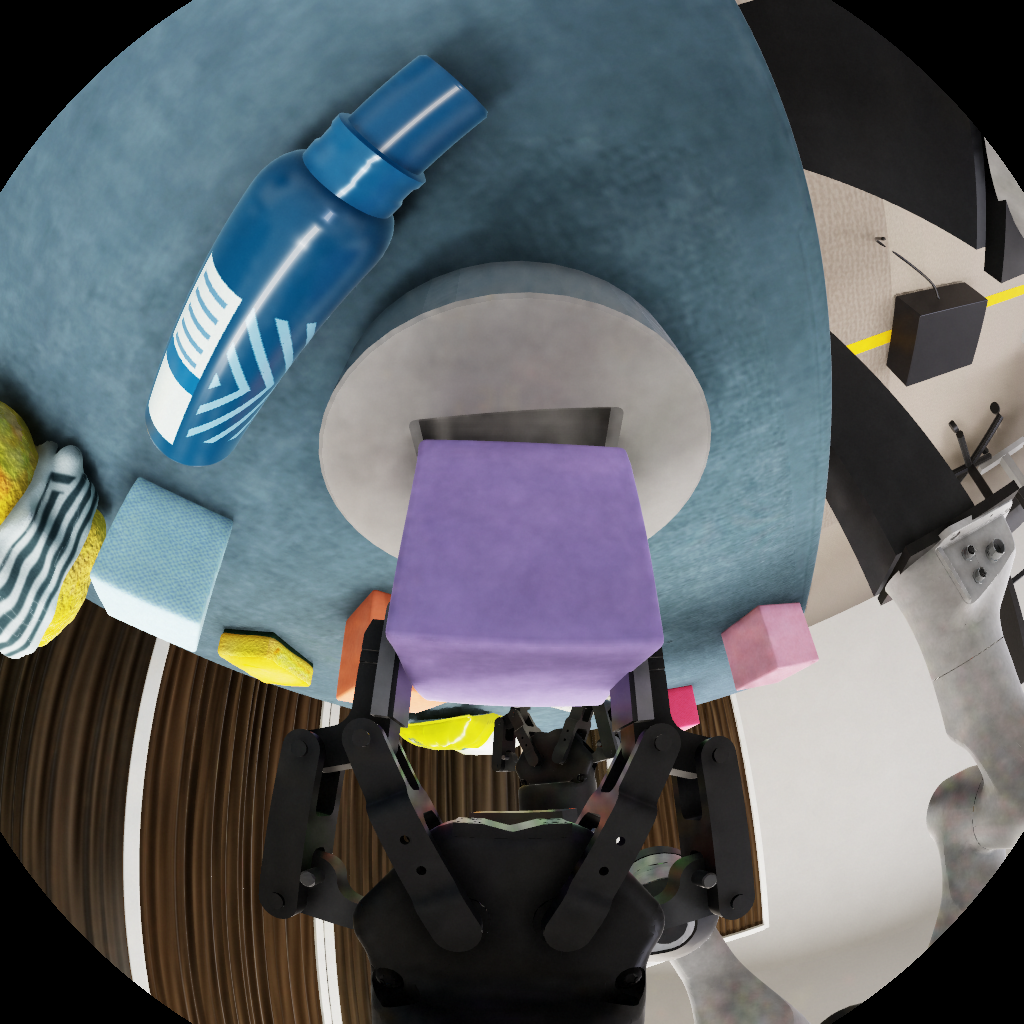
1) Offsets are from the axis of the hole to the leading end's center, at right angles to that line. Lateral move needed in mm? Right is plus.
0.7 mm
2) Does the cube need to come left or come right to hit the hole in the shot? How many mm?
Right, 0.7 mm
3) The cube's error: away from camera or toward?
Away from the camera.
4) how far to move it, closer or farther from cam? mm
closer, 7.2 mm
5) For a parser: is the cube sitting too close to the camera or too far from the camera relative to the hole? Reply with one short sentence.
It is too far from the camera.
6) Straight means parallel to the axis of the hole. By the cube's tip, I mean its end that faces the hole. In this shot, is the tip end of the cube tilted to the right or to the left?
It's tilted to the right.
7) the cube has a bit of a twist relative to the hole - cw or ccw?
cw
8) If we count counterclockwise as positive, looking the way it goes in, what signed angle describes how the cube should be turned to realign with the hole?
4.5°
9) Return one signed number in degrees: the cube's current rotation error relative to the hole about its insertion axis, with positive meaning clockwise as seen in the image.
4.5
